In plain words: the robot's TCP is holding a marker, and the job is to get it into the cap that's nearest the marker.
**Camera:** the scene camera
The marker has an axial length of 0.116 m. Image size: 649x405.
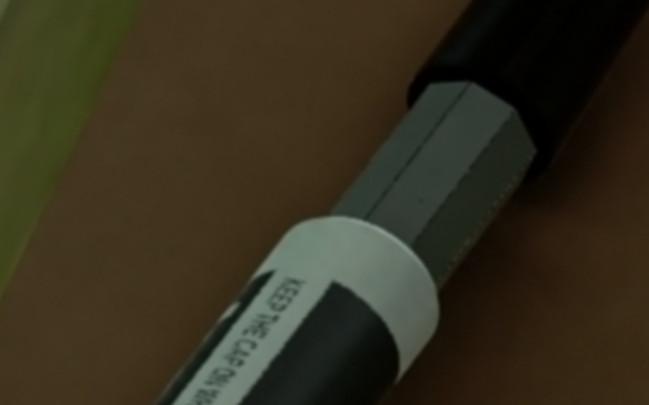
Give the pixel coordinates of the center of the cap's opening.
[480, 124]

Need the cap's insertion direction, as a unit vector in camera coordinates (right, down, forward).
[0.49, -0.70, 0.52]

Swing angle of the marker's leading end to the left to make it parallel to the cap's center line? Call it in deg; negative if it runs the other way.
2

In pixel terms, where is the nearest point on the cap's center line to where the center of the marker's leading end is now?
[460, 152]

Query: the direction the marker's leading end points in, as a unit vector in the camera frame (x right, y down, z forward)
[0.50, -0.63, 0.59]

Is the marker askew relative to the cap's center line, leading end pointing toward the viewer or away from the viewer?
away

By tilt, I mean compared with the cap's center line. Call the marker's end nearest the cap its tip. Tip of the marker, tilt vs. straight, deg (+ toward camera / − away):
-5°

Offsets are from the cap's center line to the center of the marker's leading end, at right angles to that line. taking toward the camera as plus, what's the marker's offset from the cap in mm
+5 mm

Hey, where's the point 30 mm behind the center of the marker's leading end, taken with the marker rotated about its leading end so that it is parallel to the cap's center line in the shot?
[333, 337]

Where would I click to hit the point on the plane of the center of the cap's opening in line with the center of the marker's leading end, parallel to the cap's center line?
[495, 104]

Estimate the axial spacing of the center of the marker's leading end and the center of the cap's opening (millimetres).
4 mm
